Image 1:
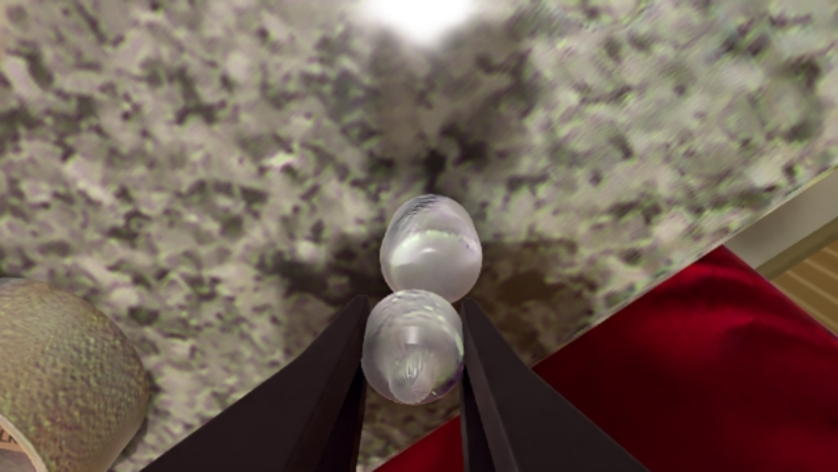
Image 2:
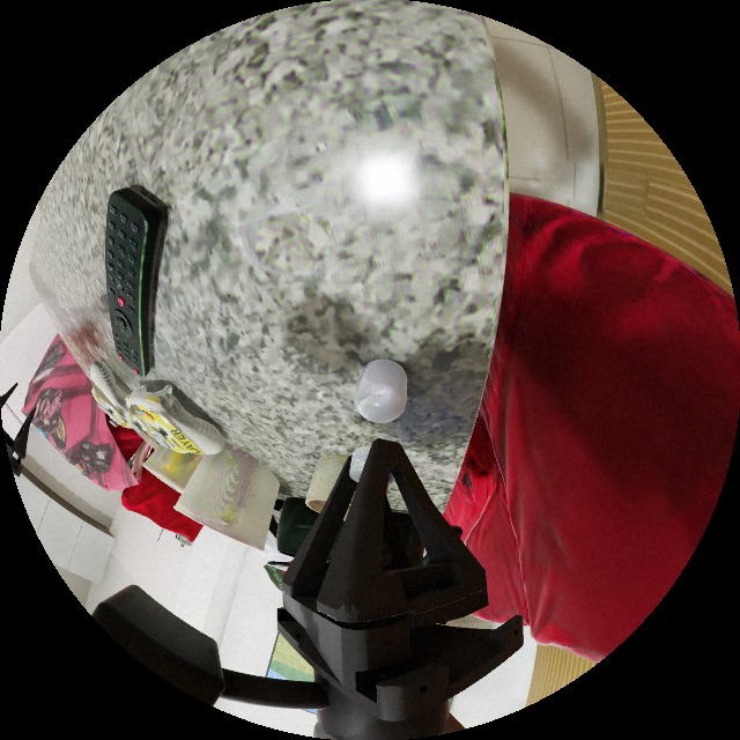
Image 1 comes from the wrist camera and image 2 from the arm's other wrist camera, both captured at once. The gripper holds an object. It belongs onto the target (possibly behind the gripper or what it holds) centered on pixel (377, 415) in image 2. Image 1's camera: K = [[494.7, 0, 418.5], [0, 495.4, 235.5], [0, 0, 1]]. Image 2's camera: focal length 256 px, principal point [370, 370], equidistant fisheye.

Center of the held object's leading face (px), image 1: [414, 330]
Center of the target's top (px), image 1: [430, 272]
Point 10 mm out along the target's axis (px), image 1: [430, 289]
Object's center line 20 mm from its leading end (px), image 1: [410, 386]
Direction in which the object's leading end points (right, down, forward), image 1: [0.03, -0.37, 0.93]
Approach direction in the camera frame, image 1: [0.03, -0.35, 0.94]
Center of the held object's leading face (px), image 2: [375, 455]
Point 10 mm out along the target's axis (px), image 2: [374, 430]
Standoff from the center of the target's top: 21.5 mm
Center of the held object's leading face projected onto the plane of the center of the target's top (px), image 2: [381, 421]
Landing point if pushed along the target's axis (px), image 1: [417, 289]
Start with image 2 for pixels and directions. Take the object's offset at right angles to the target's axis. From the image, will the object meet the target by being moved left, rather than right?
Yes
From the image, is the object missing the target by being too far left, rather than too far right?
No
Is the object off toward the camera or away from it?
away
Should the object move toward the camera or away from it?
toward
